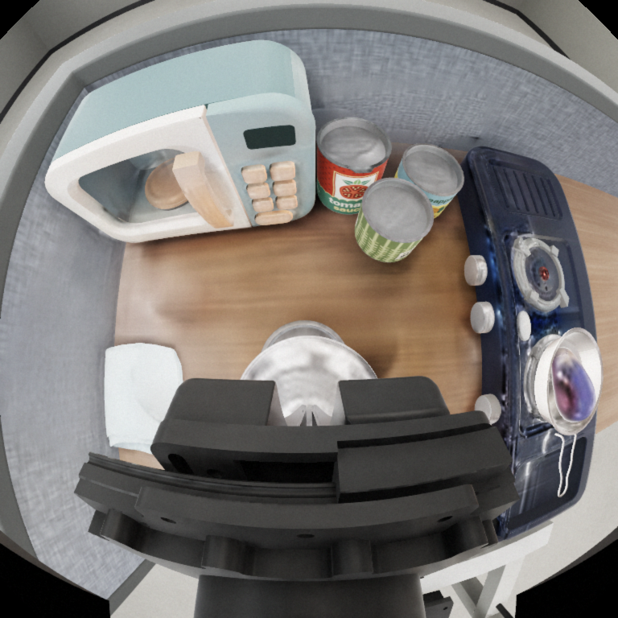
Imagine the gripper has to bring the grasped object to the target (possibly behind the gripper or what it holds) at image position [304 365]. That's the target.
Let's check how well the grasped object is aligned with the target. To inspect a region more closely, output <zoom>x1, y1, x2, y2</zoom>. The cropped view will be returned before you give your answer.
<zoom>160, 240, 440, 520</zoom>
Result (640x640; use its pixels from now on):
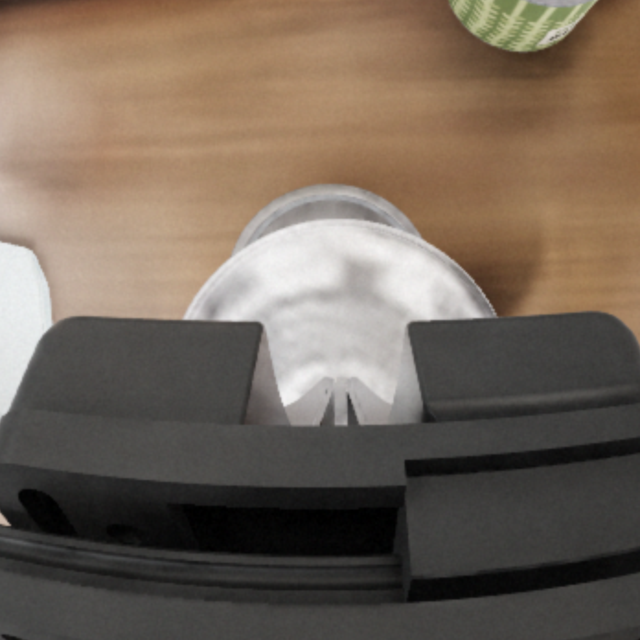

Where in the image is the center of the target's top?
(329,288)

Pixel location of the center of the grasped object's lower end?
(342,391)

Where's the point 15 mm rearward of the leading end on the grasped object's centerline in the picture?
(343,408)

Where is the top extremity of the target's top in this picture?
(329,182)

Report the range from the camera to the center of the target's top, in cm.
20.0 cm

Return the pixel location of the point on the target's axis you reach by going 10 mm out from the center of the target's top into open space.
(328,289)

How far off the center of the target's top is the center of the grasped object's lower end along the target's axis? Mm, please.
Hard to tell from nearly end-on: probably 7 to 28 mm. A side view would help.

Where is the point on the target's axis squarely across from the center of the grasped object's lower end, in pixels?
(326,290)

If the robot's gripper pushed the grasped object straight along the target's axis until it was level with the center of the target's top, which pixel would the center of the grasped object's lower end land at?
(343,378)

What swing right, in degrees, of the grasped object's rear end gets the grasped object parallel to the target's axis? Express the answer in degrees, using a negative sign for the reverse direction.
-1.6

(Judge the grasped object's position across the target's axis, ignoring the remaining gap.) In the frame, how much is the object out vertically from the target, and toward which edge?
28.3 mm, toward the bottom edge

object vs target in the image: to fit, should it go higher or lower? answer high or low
high

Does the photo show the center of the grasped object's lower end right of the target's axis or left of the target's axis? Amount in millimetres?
right, 4.4 mm

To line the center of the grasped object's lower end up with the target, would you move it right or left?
left

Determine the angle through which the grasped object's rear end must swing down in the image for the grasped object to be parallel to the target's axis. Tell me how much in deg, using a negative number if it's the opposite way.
-5.8

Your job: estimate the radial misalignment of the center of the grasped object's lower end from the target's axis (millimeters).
28.6 mm
